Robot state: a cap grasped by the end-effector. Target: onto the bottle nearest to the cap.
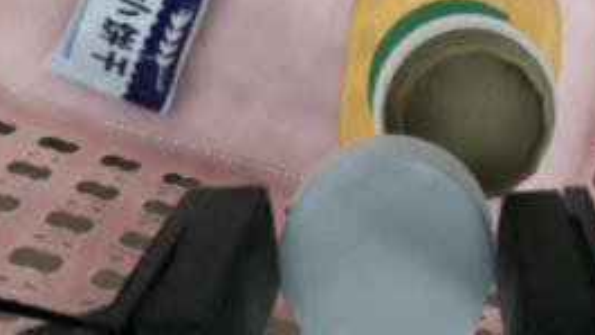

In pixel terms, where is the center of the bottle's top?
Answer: (474, 123)
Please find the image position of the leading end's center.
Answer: (389, 238)
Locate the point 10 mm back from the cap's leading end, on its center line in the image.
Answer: (386, 257)
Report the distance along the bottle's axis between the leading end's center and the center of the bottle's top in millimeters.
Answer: 18.1 mm
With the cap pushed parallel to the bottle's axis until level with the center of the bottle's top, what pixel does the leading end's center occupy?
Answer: (388, 206)
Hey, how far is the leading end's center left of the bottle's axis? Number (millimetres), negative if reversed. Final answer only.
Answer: 21.2
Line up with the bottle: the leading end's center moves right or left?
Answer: Right
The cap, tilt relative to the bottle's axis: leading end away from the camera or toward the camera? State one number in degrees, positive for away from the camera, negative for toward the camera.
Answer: 3
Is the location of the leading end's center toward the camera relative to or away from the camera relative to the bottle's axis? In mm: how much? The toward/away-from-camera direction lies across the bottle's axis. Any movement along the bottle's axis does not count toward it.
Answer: Away, 12.5 mm
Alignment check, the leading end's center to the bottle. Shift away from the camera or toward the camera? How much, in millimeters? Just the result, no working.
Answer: Toward, 12.5 mm
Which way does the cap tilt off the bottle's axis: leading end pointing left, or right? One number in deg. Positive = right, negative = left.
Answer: 3
